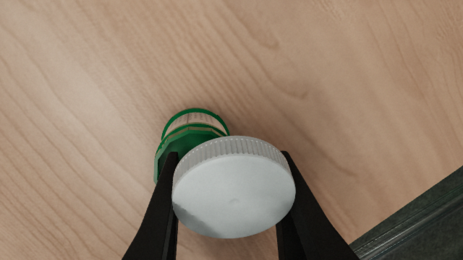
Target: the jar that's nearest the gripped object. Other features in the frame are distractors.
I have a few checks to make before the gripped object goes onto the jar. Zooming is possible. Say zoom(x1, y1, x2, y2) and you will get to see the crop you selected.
zoom(110, 30, 340, 260)
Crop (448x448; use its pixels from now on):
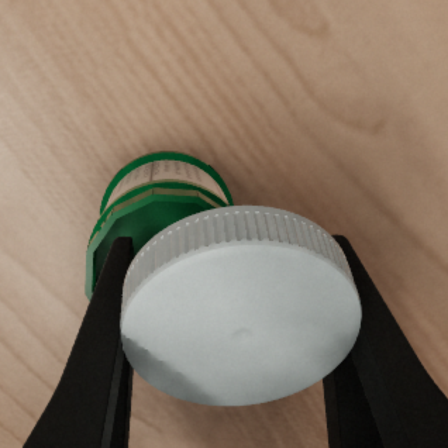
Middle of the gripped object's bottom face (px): [238, 296]
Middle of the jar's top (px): [170, 275]
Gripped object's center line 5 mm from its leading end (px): [240, 317]
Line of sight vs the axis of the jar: 21°
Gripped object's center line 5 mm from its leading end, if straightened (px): [242, 307]
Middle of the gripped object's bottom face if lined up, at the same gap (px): [171, 308]
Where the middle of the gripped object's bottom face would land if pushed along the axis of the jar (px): [227, 266]

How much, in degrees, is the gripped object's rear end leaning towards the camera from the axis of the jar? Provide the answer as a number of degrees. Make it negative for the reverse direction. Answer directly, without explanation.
-23

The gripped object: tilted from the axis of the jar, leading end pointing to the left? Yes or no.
No

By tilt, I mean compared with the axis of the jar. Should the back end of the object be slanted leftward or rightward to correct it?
It should be slanted rightward.
